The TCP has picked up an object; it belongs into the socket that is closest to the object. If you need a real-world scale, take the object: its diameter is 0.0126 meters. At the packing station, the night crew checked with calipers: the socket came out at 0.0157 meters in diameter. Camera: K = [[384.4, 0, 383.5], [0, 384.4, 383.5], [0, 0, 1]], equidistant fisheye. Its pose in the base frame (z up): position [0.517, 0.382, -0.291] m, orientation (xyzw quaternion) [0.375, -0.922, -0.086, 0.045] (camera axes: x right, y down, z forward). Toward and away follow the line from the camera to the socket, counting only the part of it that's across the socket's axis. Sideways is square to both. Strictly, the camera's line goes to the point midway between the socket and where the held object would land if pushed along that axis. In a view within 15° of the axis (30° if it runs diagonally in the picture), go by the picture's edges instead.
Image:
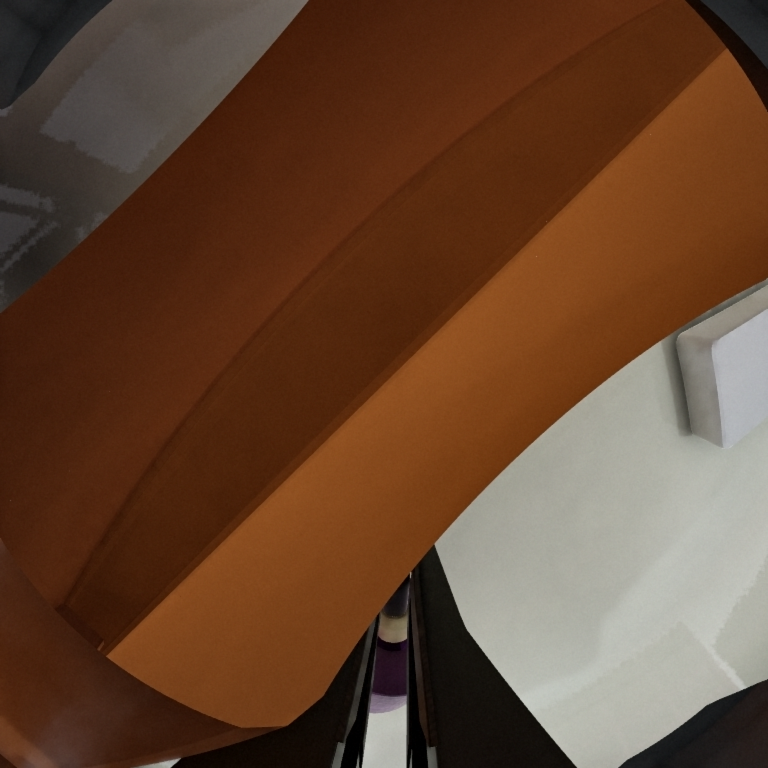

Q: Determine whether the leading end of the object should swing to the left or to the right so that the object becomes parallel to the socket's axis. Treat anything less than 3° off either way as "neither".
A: Left
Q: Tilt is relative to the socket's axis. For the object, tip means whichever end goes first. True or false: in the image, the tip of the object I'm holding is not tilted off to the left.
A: True
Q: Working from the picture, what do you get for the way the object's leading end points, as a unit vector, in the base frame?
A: [-0.67, 0.69, -0.28]
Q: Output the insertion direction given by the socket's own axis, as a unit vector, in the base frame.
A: [-0.51, 0.78, -0.36]
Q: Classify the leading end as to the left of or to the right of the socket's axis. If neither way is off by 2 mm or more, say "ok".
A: ok
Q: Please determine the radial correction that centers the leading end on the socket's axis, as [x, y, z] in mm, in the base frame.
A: [-0.1, -0.1, -0.1]
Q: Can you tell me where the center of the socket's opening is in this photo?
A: (392, 630)
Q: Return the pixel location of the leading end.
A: (393, 628)
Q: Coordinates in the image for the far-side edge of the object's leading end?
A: (401, 614)
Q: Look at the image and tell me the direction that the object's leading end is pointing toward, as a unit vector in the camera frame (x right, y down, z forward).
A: [-0.01, 0.89, 0.46]
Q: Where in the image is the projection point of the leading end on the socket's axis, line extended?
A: (394, 628)
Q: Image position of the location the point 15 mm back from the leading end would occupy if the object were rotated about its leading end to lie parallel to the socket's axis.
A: (403, 611)
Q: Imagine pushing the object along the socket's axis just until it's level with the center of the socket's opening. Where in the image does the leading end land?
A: (391, 631)
